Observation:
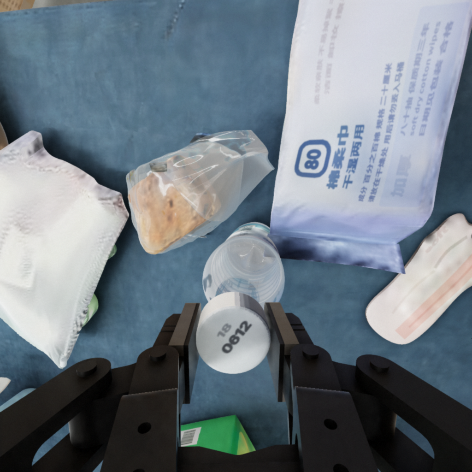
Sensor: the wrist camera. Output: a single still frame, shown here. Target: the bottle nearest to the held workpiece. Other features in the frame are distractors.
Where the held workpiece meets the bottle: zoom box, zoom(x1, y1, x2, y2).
zoom(170, 270, 300, 400)
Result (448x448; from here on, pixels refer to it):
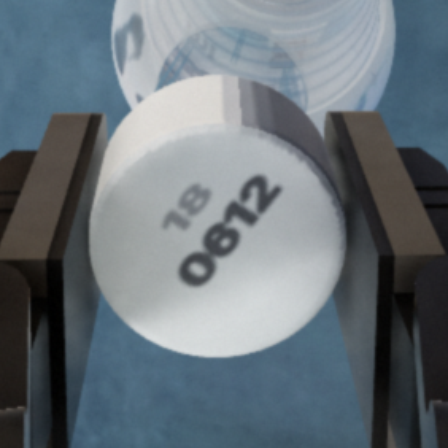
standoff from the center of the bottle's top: 21.4 mm
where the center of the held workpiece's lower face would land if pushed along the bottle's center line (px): (237, 110)
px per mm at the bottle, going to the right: 6.4

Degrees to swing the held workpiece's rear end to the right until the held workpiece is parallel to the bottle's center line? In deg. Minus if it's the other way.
-9

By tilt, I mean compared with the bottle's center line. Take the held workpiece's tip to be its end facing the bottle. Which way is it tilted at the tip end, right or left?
left
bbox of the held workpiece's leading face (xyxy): [102, 71, 330, 281]
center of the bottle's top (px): (220, 132)

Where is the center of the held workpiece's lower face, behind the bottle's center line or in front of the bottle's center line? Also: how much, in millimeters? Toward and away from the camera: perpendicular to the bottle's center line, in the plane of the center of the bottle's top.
in front, 4.5 mm

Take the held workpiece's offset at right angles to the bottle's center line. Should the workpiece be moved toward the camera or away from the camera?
away from the camera
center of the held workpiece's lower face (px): (216, 178)
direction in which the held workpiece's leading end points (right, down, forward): [-0.02, -0.19, 0.98]
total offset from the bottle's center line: 4.7 mm
